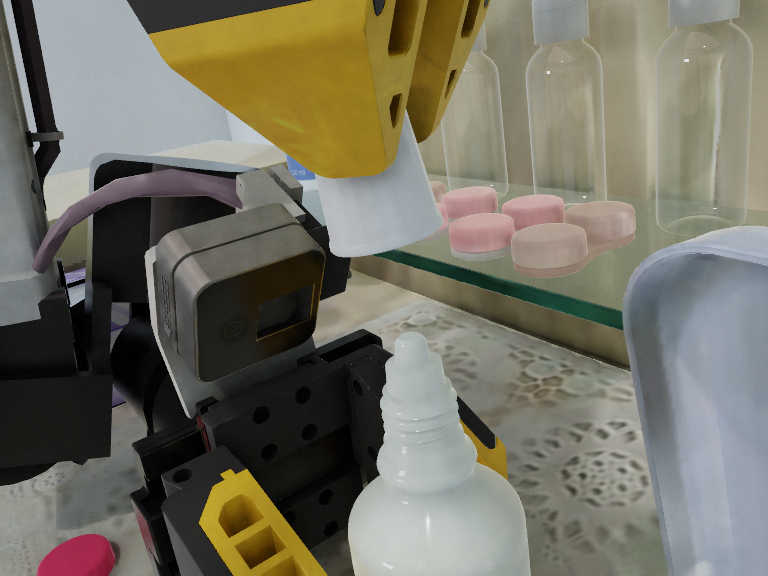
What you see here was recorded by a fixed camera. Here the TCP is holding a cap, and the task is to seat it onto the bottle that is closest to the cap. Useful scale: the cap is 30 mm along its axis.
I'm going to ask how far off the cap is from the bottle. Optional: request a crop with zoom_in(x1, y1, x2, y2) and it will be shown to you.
zoom_in(220, 160, 480, 420)
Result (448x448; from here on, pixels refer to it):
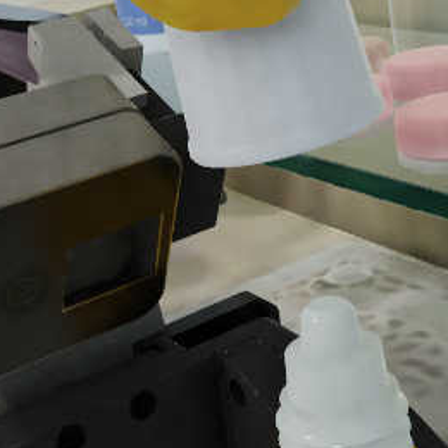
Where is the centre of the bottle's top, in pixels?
(326,303)
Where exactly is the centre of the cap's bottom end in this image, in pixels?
(288,132)
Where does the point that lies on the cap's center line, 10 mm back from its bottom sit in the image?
(266,54)
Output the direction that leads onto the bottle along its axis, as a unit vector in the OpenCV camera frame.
[0.15, 0.93, 0.34]
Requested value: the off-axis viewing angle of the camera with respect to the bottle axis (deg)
65°
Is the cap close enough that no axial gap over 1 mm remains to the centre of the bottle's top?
no
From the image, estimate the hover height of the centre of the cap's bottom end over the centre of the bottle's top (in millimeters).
23 mm
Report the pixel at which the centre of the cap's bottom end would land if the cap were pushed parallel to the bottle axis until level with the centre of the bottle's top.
(315,302)
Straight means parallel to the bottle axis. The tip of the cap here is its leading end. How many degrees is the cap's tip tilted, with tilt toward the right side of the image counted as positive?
6°
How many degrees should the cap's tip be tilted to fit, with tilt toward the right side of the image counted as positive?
-6°
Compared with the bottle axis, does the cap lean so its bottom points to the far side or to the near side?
near side
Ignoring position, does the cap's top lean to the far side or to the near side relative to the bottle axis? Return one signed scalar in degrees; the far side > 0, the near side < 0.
3
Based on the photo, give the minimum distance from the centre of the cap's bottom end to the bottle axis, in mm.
2 mm
